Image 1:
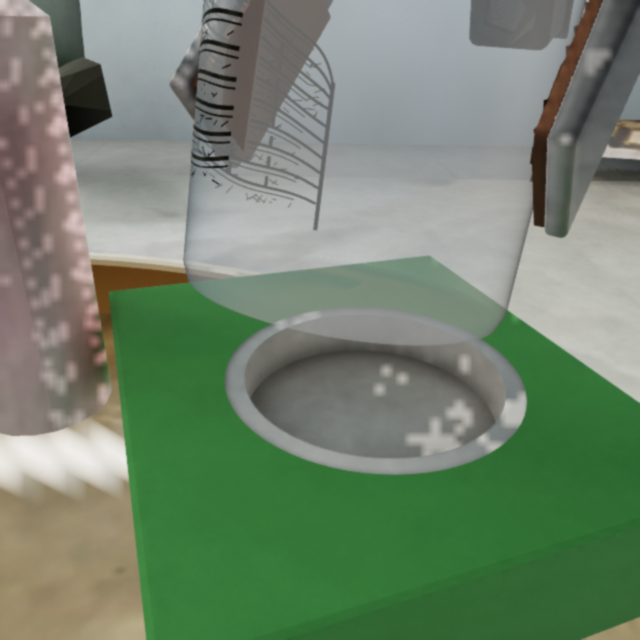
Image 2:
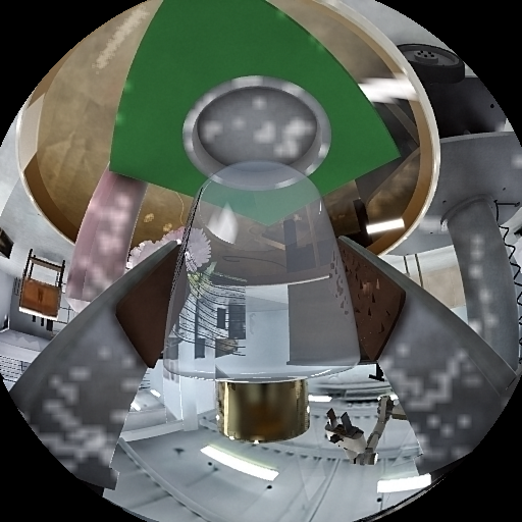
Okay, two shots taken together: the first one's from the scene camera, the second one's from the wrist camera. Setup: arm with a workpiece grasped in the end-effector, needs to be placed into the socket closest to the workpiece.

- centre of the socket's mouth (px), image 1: (373,372)
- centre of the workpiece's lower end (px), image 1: (342,293)
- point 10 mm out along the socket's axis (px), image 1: (376,339)
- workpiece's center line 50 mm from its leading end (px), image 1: (384,37)
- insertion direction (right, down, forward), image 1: [-0.03, 0.89, 0.46]
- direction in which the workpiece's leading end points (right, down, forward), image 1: [-0.15, 0.94, 0.30]
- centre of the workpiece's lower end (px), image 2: (258,214)
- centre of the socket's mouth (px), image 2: (256,145)
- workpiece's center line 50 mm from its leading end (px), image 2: (260,311)
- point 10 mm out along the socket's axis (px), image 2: (256,156)
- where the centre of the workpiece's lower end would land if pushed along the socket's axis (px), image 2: (258,171)
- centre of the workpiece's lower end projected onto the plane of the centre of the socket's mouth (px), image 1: (336,412)
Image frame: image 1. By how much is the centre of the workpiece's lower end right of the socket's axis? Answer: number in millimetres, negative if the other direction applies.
-8
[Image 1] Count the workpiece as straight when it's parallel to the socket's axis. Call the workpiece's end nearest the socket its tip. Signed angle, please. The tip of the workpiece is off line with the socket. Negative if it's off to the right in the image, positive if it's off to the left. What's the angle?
6.0°
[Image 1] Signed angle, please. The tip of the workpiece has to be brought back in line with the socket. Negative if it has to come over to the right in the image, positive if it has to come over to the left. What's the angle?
-6.0°
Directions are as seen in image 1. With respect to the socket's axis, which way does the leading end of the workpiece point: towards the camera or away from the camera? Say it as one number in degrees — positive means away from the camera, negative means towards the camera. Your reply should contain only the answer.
-10.4
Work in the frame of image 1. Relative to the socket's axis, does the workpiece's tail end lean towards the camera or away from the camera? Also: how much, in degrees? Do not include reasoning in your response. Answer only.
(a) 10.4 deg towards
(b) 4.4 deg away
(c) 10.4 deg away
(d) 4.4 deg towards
c
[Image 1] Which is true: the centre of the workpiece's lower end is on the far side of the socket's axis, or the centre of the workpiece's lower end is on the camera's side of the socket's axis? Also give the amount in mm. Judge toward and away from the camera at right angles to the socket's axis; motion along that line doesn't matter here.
camera's side, 19 mm
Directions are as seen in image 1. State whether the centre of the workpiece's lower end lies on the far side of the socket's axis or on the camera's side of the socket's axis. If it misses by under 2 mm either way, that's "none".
camera's side
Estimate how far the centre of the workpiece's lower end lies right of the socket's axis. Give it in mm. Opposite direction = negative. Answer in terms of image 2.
1
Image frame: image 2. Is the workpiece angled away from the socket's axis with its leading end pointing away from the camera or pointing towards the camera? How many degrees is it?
away, 12.0 deg
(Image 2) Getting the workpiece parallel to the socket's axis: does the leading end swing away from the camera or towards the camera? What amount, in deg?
towards, 12.0 deg
